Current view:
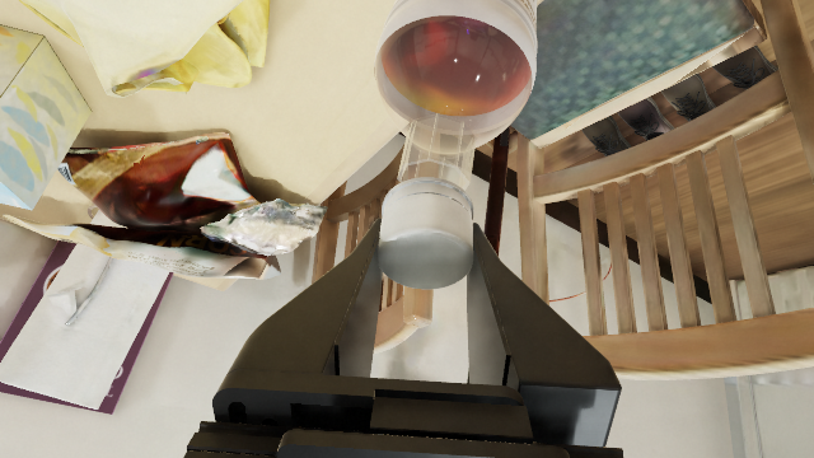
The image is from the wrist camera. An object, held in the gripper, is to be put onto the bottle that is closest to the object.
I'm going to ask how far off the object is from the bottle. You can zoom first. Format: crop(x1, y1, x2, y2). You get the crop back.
crop(370, 140, 560, 330)
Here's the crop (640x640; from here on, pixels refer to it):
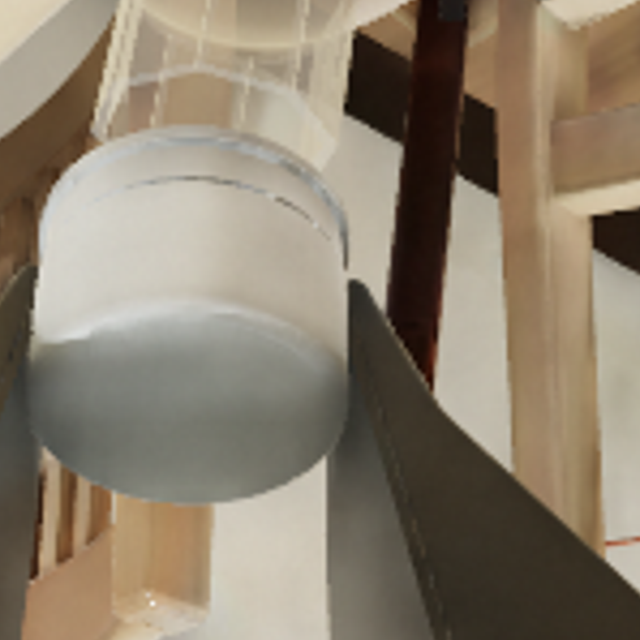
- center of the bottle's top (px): [212, 140]
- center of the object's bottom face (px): [194, 239]
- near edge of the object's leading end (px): [210, 123]
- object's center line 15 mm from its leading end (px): [190, 349]
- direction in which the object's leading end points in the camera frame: [0.05, -0.74, 0.67]
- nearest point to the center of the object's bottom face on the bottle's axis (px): [197, 224]
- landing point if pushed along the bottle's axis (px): [209, 156]

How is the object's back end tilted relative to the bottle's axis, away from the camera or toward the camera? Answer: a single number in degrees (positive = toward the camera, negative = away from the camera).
15.1

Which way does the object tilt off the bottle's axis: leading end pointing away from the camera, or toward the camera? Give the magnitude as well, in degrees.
15.1 degrees away

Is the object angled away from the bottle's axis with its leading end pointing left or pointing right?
left

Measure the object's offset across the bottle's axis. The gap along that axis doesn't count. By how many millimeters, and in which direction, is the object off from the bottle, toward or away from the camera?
3 mm away from the camera

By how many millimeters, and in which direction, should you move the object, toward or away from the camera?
3 mm toward the camera
